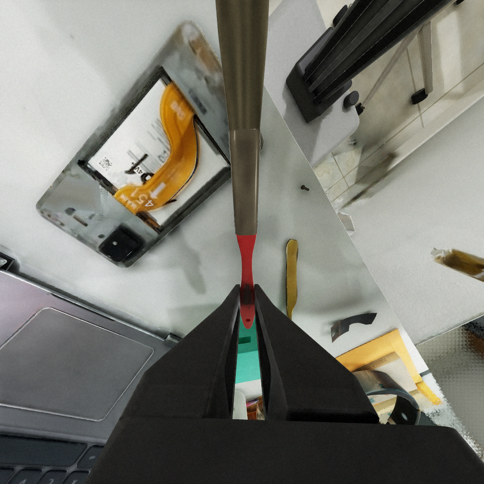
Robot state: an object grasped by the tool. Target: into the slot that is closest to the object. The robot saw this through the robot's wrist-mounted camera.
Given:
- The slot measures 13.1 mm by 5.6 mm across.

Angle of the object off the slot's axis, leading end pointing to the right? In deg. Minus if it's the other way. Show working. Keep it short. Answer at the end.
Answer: Leading end at (247, 326)
50 mm back along its center line: (247, 289)
If it were straight, that would be at (247, 282)
The difference has a component of 0.3 px to the left
At about 1.35 px/mm, that's 0.3 / 1.35 = 0.2 mm
Its rear end leans asin(0.2 / 50) = 0° that way
Final answer: 0

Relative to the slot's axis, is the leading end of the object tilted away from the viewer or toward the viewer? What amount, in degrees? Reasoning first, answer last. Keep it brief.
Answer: If it were straight, the object would be seen about 35° from end-on
It's seen about 28° from end-on
Its rear end leans 35 - 28 = 7° toward the viewer, so its leading end points away from the viewer
Final answer: Away, 7°

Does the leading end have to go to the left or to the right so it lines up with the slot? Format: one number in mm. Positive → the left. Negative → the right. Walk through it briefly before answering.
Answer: Leading end at (247, 326), slot at (244, 340)
Gap along the axis ≈ 16.5 mm
Pushed straight in, it lands at (248, 338)
Its miss has a component of 3.8 px to the right
Scale that way ≈ 1.06 px/mm
Offset = 3.8 / 1.06 = 3.6 mm
Final answer: +3.6

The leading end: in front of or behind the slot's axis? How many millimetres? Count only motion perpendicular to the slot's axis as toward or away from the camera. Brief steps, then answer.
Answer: Leading end at (247, 326), slot at (244, 340)
Gap along the axis ≈ 16.5 mm
Pushed straight in, it lands at (248, 338)
Its miss has a component of 1.8 px away from the viewer
Scale that way ≈ 1.09 px/mm
Offset = 1.8 / 1.09 = 1.7 mm
Final answer: Behind, 1.7 mm

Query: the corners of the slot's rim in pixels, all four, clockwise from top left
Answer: (237, 338), (250, 336), (251, 342), (237, 344)

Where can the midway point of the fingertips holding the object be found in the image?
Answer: (247, 290)

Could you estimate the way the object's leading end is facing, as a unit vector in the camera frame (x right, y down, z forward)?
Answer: [0.03, 0.85, 0.52]

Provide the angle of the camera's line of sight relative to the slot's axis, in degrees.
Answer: 31°
